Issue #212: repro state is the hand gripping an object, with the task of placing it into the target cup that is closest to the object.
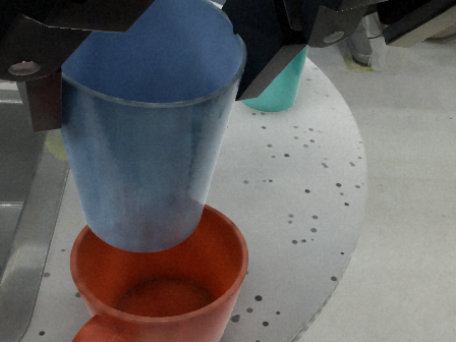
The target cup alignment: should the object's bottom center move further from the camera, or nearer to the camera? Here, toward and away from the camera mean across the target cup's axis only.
nearer

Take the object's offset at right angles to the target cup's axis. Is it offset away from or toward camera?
Away

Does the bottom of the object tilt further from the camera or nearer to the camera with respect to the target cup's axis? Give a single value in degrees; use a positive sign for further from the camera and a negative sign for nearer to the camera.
+9

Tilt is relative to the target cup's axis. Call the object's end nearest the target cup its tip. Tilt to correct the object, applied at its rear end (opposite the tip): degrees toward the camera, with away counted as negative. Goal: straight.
-9°

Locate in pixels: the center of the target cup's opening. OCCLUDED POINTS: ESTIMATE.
(162, 252)

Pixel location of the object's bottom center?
(144, 207)

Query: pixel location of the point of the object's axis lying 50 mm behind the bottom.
(144, 87)

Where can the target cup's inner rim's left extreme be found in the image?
(76, 256)

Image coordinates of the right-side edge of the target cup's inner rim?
(242, 247)

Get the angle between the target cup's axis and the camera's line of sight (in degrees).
43°

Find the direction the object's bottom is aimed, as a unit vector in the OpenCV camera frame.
[-0.25, 0.57, 0.78]

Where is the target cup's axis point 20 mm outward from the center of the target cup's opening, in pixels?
(161, 208)

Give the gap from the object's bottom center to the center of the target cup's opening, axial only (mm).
11.9 mm

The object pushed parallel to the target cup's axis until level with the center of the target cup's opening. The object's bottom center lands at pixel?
(145, 232)

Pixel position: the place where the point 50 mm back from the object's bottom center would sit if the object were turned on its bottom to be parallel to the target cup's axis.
(134, 68)
